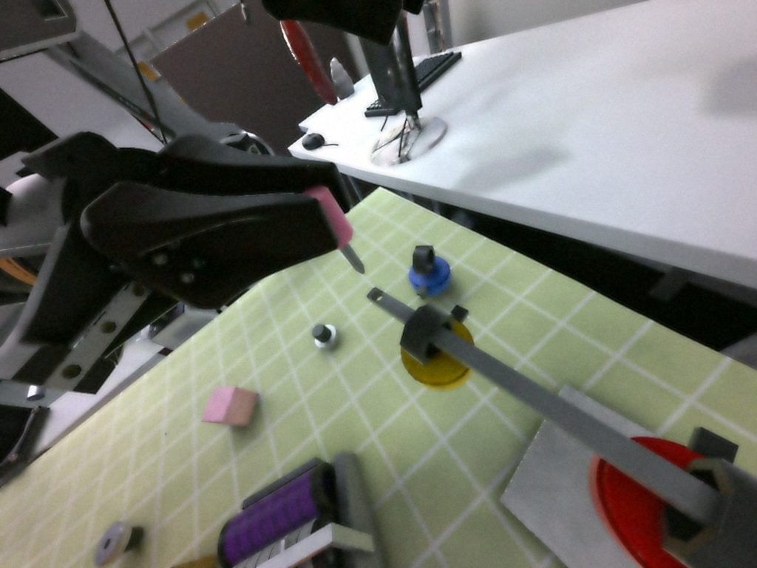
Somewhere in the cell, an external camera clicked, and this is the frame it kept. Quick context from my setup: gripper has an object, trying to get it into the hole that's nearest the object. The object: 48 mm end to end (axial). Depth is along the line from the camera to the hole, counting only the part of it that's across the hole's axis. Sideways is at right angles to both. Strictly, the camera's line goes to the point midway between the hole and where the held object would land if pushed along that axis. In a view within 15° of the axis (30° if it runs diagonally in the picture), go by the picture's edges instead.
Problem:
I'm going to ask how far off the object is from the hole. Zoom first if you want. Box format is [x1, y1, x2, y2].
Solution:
[310, 240, 420, 350]
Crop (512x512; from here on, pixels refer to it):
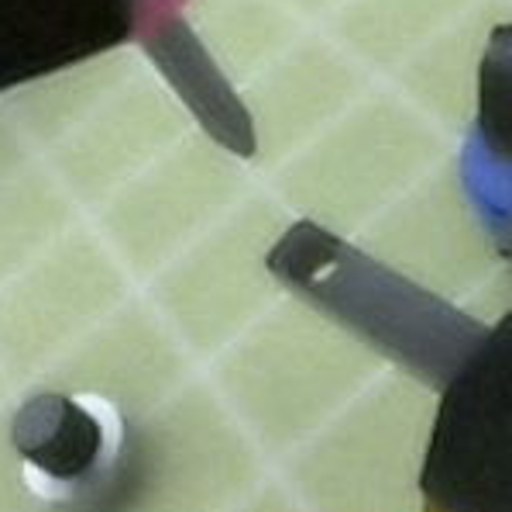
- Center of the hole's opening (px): x=314, y=258
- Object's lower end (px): x=249, y=152
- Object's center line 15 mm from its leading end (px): x=187, y=66
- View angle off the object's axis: 47 degrees
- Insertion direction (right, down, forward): [0.38, 0.56, 0.74]
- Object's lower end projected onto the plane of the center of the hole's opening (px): x=335, y=273
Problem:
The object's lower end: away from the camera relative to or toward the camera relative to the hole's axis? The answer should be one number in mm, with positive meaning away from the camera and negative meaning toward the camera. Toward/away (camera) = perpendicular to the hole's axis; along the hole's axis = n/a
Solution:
-4.2
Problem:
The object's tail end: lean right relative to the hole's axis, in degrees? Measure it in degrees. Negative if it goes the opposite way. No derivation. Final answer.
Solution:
-1
